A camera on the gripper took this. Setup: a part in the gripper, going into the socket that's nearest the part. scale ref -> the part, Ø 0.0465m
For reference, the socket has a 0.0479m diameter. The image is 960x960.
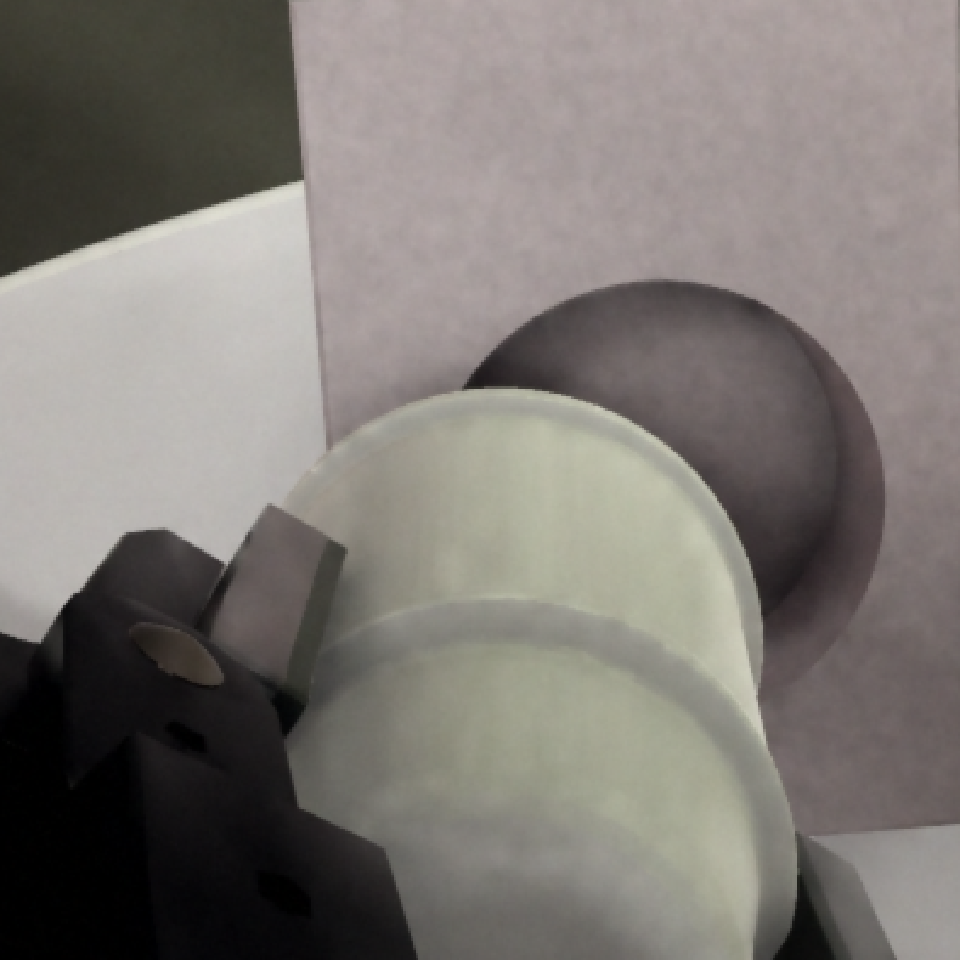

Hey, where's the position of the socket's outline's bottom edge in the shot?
[651, 732]

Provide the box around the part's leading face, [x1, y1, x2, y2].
[243, 387, 757, 879]

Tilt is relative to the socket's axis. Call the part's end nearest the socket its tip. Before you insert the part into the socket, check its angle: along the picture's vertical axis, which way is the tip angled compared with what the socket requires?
Up

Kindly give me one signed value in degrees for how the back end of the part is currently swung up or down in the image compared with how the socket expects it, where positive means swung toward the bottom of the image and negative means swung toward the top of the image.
+2°

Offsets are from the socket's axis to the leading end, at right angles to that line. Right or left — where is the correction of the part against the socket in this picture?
Right

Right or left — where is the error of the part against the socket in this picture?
Left

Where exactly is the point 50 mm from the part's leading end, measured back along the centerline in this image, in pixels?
[499, 873]

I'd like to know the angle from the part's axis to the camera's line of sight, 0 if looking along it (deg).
18 deg

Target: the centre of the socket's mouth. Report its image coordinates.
[655, 510]

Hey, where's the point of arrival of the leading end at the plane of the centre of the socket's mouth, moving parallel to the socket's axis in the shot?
[481, 565]

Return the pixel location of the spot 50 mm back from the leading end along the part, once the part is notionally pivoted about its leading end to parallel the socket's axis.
[553, 851]

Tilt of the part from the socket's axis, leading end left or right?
Right

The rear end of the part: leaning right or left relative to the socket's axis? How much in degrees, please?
Left, 4 deg

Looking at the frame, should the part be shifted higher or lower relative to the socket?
Higher

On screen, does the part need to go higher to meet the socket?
Yes

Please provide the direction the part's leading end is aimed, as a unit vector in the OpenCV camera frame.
[0.04, -0.21, 0.98]

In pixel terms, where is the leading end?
[500, 640]

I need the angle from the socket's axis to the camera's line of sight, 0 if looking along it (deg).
15 deg

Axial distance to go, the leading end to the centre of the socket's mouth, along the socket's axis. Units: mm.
Can't tell exactly when looking along the axis: probably 21 to 43 mm. A side view would help.
